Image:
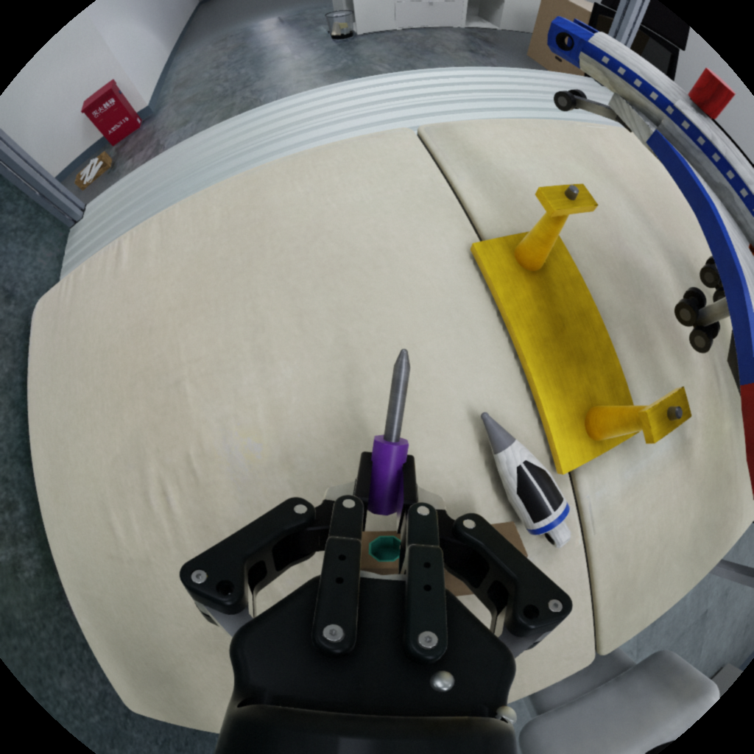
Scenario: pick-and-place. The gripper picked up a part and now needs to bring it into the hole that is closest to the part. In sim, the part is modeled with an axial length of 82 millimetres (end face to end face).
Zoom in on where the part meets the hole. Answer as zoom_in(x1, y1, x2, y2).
zoom_in(220, 360, 470, 610)
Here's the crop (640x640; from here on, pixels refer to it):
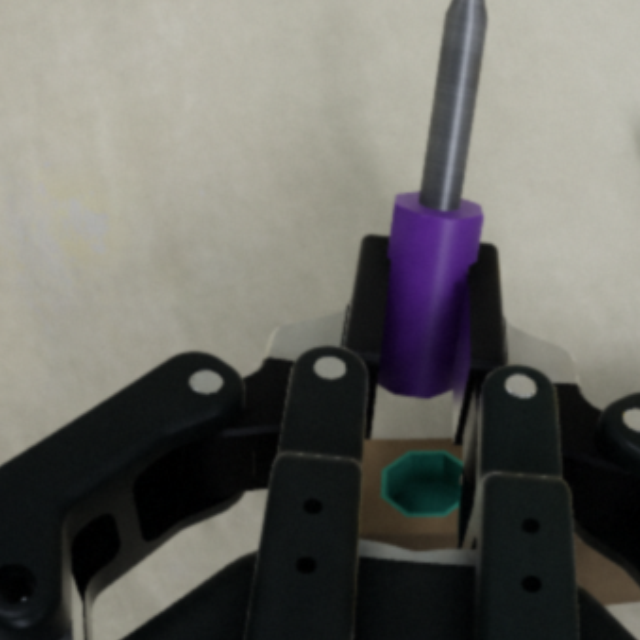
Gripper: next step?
Tilt the part's tail end 11° left and 14° closer to the camera, pivoting on its leading end. Shift the part 2 mm right and 3 mm closer to the camera. Then push it straight in.
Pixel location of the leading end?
(411, 377)
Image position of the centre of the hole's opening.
(426, 482)
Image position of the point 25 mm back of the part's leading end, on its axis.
(429, 266)
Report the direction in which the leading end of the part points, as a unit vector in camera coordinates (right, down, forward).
[-0.13, 0.99, 0.09]
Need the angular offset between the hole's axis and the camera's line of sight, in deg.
41
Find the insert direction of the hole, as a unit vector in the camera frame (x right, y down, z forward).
[0.05, 0.94, 0.33]
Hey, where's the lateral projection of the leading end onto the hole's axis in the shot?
(421, 386)
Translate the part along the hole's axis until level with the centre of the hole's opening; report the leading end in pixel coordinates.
(417, 473)
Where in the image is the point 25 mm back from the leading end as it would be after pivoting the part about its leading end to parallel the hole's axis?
(406, 280)
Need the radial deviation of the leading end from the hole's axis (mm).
3
